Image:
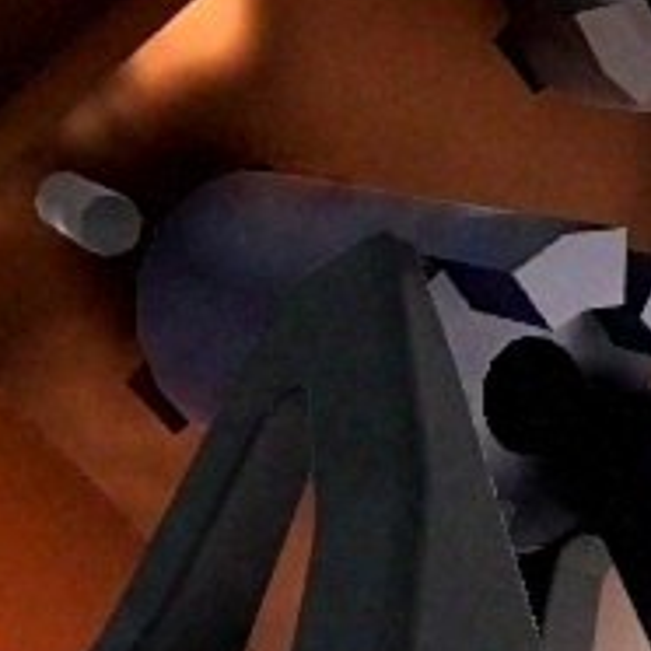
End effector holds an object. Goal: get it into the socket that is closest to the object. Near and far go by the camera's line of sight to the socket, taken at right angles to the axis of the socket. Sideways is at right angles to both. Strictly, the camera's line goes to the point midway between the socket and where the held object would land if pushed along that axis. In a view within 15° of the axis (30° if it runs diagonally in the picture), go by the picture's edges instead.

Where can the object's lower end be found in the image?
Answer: (253, 303)
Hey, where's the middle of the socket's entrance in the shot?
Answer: (261, 305)
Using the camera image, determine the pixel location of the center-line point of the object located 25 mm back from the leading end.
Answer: (369, 339)
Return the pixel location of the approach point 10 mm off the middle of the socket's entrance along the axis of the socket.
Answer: (287, 320)
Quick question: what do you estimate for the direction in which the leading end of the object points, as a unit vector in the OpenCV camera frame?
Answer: [-0.49, -0.14, 0.86]
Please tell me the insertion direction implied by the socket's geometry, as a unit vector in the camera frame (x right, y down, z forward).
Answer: [-0.32, -0.15, 0.94]
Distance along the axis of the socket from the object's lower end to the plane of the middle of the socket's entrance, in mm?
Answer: 5.2 mm
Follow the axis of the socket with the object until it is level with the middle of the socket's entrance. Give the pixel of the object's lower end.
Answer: (240, 296)
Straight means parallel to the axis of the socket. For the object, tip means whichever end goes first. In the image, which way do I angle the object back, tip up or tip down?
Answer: Tip up
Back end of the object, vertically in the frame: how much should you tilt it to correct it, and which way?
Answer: 5°, down
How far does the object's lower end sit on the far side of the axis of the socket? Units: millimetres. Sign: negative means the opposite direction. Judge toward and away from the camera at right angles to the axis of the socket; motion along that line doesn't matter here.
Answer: -2.6
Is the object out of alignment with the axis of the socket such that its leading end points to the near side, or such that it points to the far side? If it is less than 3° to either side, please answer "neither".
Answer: Near side
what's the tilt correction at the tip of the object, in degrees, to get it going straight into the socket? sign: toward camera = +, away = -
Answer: -9°
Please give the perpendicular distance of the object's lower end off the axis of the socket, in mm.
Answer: 2.6
